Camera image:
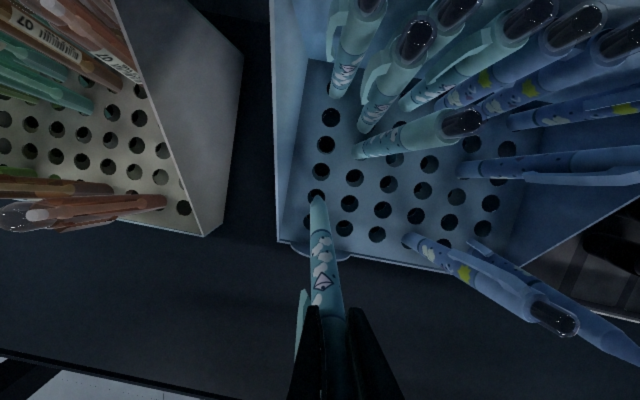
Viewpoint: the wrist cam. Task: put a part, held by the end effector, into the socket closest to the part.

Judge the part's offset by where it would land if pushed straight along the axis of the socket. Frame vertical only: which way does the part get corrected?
Toward the bottom

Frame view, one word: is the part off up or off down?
up

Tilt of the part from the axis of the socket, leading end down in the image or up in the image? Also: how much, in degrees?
13° up

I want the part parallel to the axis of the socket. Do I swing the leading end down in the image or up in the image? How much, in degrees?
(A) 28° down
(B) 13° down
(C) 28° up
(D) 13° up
B
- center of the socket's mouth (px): (316, 197)
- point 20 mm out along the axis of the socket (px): (313, 203)
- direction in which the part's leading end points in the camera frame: [-0.04, -0.42, 0.91]

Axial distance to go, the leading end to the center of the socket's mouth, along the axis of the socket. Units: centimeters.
Hard to tell when looking along the axis: about 0 to 1.1 cm. A look from the side would help.
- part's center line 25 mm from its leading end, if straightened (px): (314, 204)
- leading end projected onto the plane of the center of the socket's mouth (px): (317, 194)
